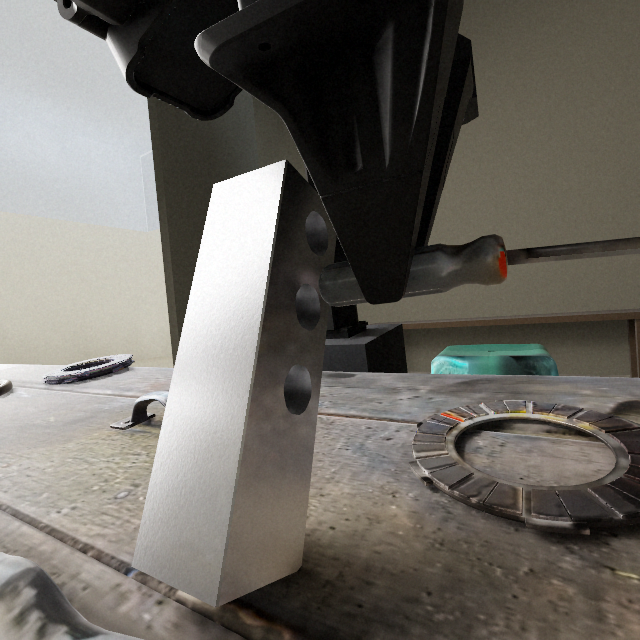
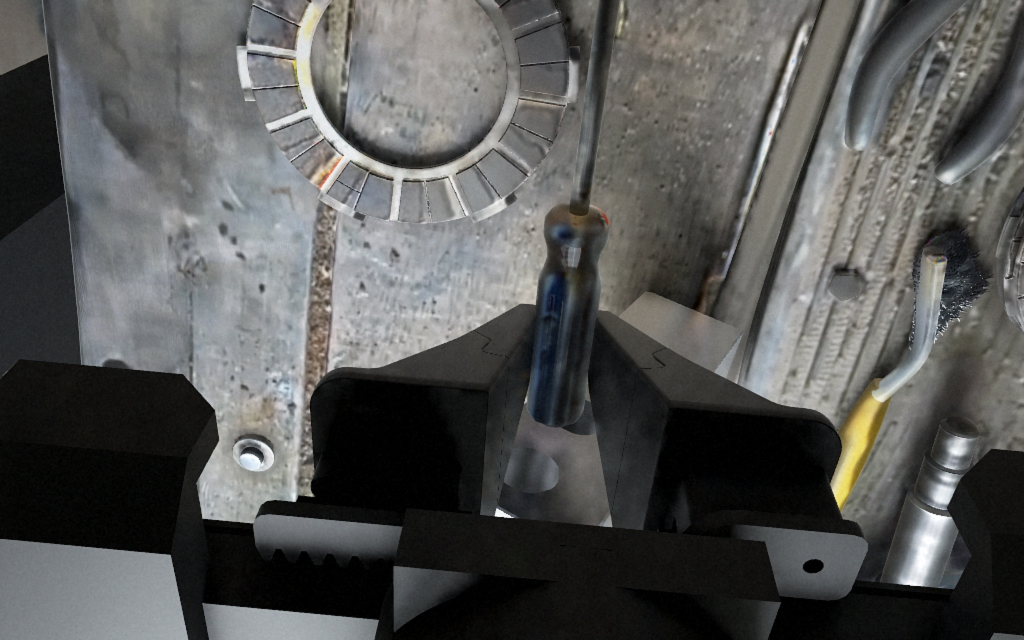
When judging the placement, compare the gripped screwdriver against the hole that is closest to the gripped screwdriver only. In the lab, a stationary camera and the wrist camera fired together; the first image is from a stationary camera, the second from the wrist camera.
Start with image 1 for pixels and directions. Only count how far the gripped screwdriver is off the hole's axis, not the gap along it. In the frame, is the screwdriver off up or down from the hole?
up
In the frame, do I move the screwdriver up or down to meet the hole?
down
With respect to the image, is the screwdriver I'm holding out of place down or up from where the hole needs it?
up
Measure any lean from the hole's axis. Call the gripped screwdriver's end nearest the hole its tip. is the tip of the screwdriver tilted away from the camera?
no
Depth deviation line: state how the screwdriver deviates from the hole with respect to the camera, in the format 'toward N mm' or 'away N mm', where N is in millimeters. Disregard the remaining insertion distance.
away 6.8 mm
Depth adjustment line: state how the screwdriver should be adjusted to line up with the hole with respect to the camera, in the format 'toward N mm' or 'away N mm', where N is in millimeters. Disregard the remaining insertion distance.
toward 6.8 mm
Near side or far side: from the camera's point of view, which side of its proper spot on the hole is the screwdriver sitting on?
Far side
